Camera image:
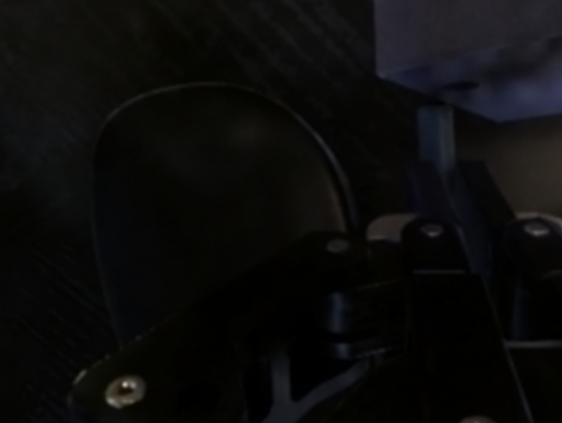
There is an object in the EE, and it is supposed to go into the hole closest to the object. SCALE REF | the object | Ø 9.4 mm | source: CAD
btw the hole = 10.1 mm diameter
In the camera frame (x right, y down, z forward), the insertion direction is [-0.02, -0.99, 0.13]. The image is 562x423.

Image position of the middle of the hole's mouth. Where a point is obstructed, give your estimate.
(460, 86)
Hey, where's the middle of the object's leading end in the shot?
(434, 102)
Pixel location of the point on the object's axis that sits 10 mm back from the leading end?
(436, 138)
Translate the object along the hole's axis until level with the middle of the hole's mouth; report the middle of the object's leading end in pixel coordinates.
(433, 91)
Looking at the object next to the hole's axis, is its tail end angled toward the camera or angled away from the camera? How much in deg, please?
Away, 1°
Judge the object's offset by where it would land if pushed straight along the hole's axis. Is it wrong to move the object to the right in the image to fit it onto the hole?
No
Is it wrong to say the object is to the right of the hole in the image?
Yes
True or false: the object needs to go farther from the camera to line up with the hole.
False
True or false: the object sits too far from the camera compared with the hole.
True
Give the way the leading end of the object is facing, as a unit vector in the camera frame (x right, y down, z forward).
[-0.03, -0.99, 0.11]
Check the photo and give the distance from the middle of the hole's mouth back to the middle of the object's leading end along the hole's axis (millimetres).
3.0 mm
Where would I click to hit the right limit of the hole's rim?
(480, 85)
